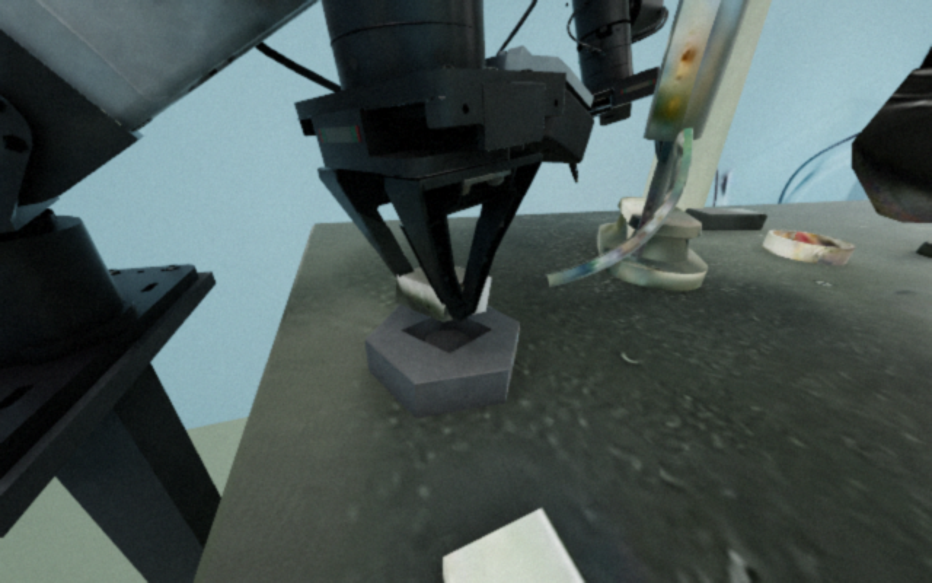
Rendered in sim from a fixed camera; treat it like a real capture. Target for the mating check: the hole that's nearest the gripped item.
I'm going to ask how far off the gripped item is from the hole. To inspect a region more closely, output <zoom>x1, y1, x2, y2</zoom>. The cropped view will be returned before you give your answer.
<zoom>330, 240, 510, 420</zoom>
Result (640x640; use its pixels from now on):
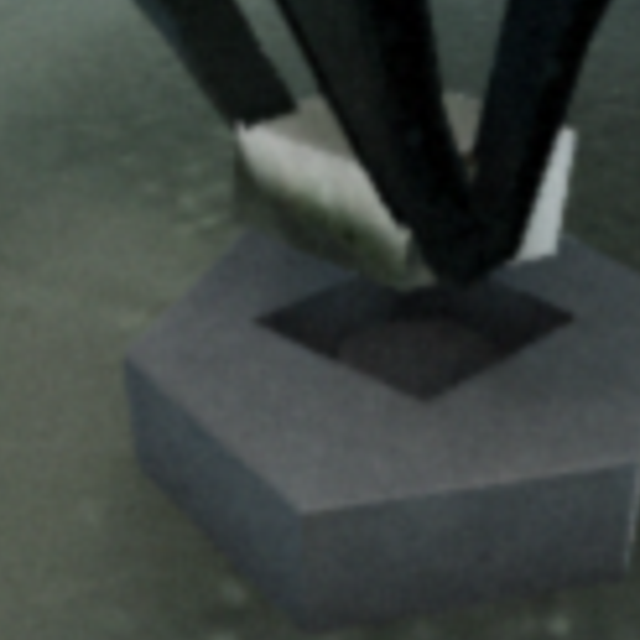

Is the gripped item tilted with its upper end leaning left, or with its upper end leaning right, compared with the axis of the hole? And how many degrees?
Right, 6 deg

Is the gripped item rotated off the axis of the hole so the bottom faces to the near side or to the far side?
Near side

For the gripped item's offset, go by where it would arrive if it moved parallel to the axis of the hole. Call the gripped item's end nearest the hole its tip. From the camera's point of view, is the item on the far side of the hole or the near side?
The near side

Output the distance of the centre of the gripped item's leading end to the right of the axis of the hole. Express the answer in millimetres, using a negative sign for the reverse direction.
-3.5
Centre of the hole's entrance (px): [416, 319]
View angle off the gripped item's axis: 69 deg
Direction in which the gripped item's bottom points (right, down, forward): [-0.14, 0.94, 0.30]
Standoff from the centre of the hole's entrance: 19.5 mm
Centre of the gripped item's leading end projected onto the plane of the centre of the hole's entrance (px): [395, 339]
